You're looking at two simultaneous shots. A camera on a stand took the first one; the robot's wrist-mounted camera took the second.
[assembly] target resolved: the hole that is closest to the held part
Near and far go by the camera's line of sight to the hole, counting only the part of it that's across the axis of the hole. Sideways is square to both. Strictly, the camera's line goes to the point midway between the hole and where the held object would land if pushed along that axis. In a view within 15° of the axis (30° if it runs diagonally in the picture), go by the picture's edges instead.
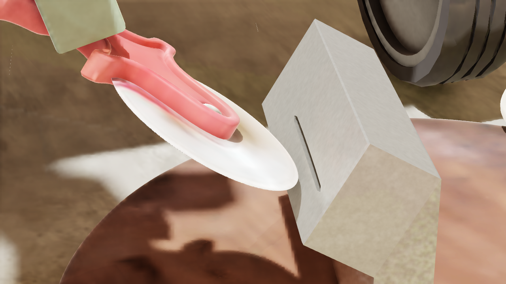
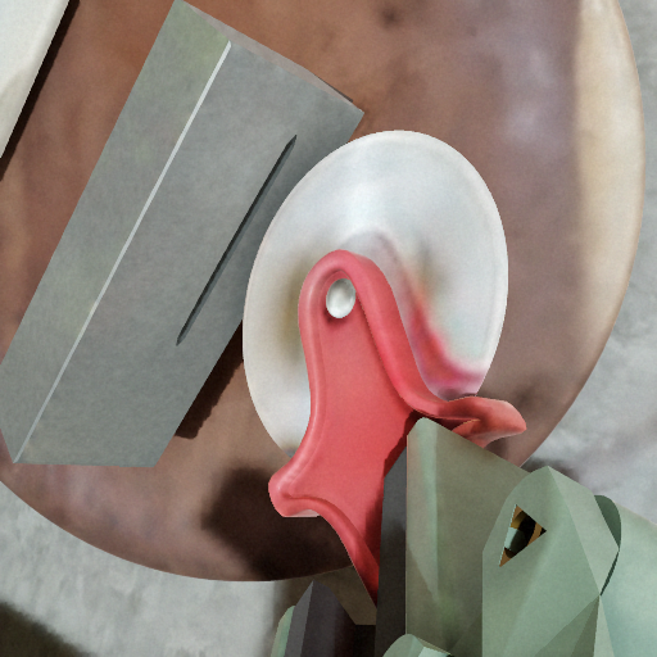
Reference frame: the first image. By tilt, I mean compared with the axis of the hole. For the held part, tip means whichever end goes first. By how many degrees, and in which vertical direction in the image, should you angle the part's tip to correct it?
3° up
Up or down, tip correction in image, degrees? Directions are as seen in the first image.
Up 3°
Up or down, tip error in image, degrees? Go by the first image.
Down 3°
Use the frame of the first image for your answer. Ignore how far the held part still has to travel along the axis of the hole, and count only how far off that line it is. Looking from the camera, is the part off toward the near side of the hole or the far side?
Near side
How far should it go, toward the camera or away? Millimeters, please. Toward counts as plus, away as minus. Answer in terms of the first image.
-11 mm
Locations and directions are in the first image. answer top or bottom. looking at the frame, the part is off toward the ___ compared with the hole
bottom
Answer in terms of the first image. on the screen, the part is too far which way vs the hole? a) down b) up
a
